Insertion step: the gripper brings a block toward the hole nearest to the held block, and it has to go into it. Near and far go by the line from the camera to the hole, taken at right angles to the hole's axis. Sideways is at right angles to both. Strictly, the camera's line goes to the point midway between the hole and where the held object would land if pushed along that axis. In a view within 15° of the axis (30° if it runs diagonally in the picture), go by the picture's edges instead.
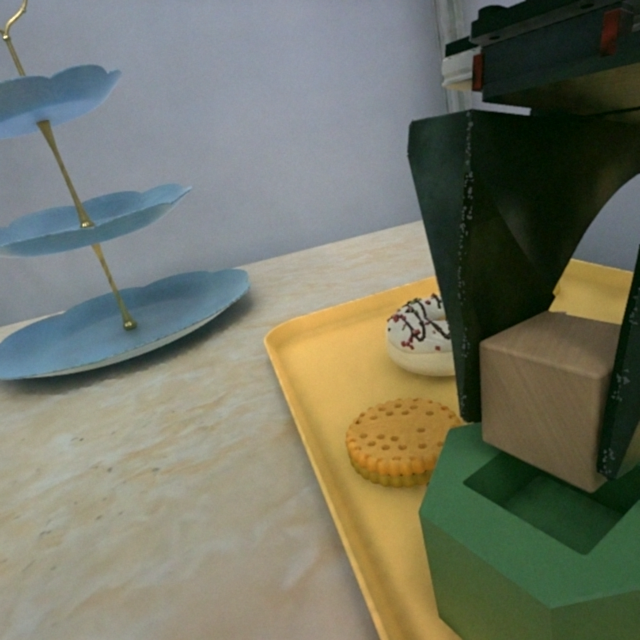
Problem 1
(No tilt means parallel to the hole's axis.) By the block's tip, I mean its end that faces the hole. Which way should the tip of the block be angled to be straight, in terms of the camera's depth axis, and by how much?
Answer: Away from the camera, 3°
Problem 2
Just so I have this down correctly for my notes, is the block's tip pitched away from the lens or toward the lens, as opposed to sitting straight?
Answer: Toward
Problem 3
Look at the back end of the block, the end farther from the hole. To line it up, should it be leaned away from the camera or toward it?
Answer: Toward it
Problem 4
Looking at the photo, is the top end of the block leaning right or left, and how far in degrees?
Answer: Right, 4°
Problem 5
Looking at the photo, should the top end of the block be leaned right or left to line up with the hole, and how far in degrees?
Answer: Left, 4°
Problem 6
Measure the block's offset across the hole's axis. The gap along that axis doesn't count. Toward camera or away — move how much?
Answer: 12 mm toward the camera.
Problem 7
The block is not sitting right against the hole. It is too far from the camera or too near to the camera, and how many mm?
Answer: Too far from the camera, by 12 mm.
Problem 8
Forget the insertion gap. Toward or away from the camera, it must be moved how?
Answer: Toward the camera
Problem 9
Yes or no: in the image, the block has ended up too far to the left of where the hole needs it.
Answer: No
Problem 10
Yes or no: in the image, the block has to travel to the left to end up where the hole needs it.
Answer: Yes
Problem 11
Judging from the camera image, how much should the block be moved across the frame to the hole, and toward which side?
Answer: 2 mm toward the left
